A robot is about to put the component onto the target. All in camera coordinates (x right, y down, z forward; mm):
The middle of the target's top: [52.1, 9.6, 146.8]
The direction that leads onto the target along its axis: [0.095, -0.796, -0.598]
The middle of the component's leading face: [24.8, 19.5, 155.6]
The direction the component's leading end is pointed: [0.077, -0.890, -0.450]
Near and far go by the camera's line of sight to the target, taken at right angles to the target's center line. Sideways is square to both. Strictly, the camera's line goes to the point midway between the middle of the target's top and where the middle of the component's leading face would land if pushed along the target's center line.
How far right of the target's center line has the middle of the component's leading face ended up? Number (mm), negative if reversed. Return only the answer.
-24.3
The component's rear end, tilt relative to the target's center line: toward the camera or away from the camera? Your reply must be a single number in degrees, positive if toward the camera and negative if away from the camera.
8.9
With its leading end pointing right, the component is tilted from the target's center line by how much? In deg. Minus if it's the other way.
-4.8
